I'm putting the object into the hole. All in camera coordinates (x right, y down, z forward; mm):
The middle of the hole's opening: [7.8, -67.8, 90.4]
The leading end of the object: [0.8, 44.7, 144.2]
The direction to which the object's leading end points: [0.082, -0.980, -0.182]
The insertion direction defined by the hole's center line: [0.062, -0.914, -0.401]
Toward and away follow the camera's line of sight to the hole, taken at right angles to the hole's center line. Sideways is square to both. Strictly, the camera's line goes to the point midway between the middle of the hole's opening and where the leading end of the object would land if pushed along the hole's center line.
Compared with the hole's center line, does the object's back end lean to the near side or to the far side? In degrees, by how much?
near side, 13 degrees
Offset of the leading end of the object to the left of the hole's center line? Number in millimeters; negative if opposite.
-0.5
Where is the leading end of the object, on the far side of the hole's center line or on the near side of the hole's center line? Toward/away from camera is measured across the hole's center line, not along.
far side
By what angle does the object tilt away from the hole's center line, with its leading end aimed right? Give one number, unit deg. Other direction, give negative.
0
